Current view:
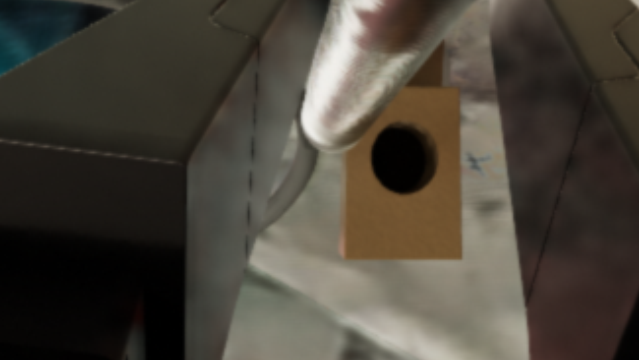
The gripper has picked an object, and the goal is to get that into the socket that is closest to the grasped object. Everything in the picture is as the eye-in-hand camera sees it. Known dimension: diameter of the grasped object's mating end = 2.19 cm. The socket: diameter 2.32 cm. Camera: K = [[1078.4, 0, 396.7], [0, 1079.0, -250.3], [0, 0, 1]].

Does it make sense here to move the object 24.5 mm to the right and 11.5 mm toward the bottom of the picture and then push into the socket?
Not yet. Swing the object's tail end 2.1 deg toward the bottom of the picture, pivoting on its leading end. Then make that move, and slide it straight in.
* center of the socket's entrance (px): (404, 157)
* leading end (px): (334, 117)
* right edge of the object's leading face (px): (367, 118)
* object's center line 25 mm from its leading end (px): (338, 109)
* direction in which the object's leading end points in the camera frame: [-0.10, 0.41, 0.90]

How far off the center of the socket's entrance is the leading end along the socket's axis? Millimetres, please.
Unclear from nearly end-on: probably 0 to 39 mm. A side view would settle it.
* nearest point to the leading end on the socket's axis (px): (408, 155)
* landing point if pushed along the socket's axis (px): (332, 120)
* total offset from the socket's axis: 27.1 mm
